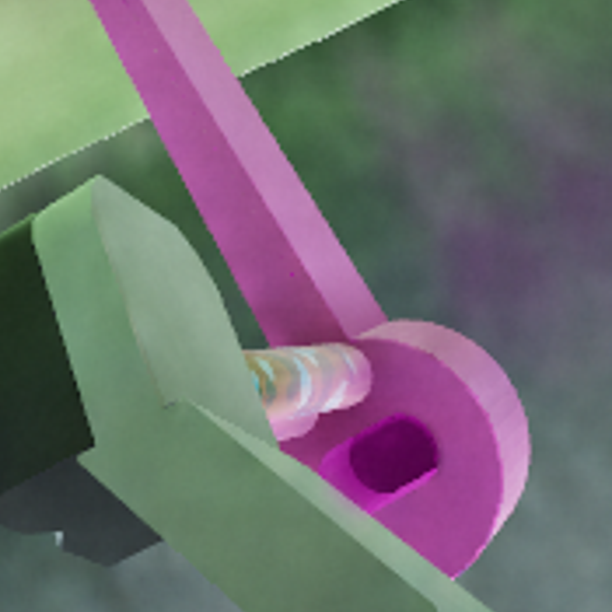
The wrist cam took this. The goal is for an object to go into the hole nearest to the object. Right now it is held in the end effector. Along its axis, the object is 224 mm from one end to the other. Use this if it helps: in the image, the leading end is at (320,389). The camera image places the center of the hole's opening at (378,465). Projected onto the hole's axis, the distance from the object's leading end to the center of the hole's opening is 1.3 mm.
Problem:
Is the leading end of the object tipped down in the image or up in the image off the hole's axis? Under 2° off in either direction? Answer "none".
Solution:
down
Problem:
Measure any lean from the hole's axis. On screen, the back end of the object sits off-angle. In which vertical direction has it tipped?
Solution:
Up
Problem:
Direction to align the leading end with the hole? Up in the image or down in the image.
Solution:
down
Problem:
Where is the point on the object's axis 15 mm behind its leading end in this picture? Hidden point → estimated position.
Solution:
(284,395)
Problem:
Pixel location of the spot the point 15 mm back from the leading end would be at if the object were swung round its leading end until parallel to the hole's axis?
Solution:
(288,405)
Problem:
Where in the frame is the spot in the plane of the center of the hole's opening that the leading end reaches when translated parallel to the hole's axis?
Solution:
(322,388)
